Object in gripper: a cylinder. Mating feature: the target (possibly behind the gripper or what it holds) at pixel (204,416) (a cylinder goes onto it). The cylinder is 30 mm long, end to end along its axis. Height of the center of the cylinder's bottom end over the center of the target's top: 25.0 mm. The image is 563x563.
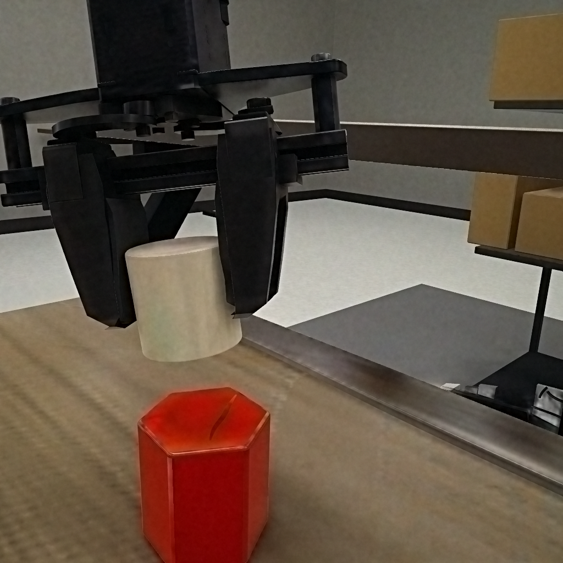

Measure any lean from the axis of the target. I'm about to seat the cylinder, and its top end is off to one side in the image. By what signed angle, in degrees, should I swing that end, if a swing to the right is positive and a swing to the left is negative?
8°

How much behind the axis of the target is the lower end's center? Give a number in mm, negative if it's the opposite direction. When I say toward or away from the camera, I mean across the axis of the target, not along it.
-1.2

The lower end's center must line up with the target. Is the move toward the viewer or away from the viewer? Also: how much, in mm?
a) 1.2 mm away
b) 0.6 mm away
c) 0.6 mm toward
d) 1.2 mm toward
a

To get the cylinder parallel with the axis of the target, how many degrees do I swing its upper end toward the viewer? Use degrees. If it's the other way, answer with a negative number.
4

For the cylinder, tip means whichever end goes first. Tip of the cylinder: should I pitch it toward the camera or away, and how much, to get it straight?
Away, 4°
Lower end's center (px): (193, 343)
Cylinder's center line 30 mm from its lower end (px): (177, 244)
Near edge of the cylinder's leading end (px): (192, 361)
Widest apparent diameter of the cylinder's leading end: 101 px
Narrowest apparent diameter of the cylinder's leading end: 32 px
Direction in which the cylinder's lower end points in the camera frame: [0.11, 0.97, 0.23]
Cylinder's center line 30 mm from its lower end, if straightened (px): (191, 244)
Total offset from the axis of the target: 3.3 mm
